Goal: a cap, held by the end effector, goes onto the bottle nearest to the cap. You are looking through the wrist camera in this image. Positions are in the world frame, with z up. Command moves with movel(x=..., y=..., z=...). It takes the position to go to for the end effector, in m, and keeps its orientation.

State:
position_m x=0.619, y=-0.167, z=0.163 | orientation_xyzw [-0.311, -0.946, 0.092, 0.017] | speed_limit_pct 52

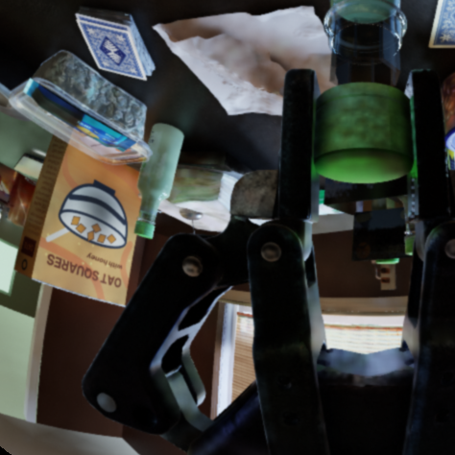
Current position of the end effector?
x=0.619, y=-0.167, z=0.163
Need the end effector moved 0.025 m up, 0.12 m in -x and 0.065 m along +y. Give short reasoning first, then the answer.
Now at x=0.619, y=-0.167, z=0.163
Move by x=-0.120, y=0.065, z=0.025
x: 0.619 - 0.120 = 0.499
y: -0.167 + 0.065 = -0.102
z: 0.163 + 0.025 = 0.188
Answer: movel(x=0.499, y=-0.102, z=0.188)
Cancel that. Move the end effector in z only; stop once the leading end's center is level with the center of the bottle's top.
movel(x=0.619, y=-0.167, z=0.153)
